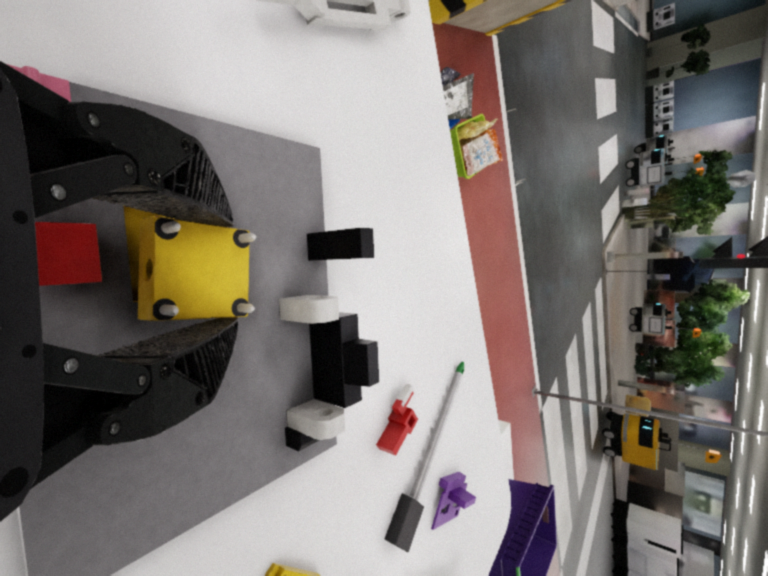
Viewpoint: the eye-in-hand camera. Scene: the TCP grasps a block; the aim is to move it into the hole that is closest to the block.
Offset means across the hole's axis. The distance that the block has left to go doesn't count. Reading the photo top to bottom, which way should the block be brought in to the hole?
Toward the top
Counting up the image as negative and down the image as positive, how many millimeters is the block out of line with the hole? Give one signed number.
+10 mm
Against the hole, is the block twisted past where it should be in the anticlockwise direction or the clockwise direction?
clockwise
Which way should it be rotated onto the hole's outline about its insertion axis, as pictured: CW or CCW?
CCW
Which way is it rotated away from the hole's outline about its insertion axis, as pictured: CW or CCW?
CW
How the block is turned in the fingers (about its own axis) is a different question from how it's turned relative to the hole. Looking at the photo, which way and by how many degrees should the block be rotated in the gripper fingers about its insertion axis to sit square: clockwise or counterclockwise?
counterclockwise, 4°
